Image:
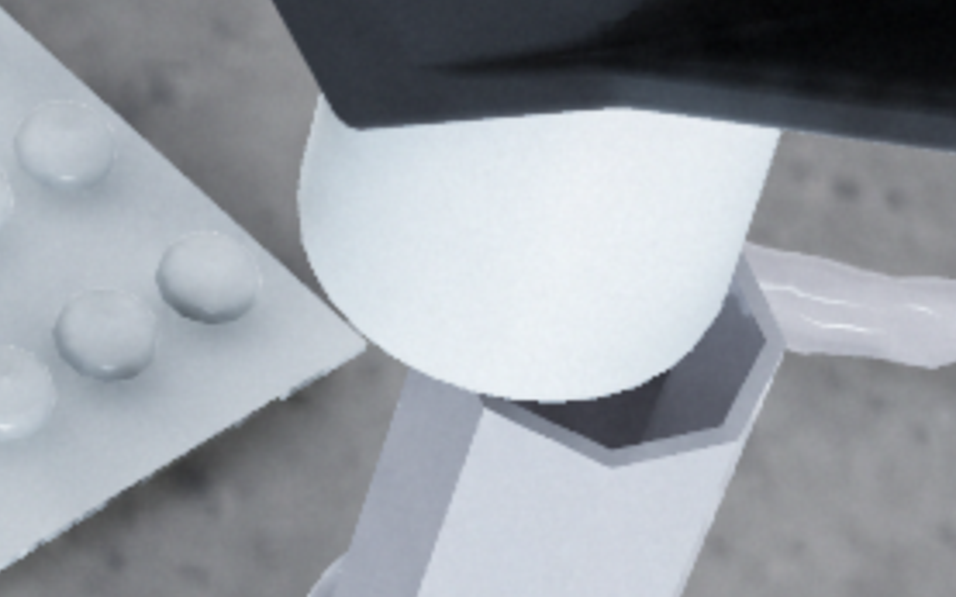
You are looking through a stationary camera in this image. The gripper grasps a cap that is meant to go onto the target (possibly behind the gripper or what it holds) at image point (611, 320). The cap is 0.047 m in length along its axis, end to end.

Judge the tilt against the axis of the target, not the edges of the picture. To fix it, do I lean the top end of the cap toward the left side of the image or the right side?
Right side
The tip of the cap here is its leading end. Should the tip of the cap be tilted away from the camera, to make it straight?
Yes
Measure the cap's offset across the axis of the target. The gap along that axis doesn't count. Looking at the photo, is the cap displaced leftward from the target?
Yes
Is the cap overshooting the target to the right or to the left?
left
